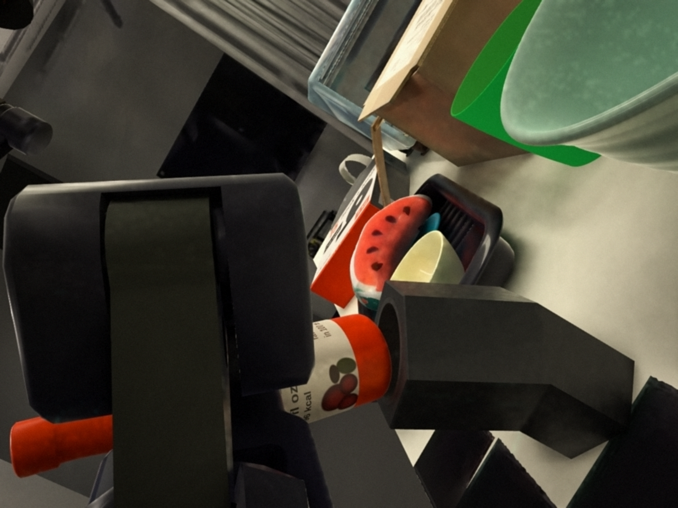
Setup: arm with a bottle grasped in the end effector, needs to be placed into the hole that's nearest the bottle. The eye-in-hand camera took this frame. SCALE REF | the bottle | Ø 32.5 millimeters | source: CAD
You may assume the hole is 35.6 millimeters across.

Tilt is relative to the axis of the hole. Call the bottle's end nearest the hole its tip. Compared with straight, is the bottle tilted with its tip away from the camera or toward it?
It's tilted with its tip away from the camera.
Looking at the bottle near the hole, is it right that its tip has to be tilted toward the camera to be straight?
Yes
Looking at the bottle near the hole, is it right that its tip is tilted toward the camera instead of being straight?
No
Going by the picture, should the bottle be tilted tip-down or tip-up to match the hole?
tip-down
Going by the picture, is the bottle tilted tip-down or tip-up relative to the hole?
tip-up
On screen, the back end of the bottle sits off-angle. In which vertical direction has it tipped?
Down
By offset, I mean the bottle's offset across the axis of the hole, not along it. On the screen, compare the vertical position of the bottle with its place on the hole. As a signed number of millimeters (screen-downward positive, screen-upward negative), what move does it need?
-1.8 mm
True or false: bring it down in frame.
False
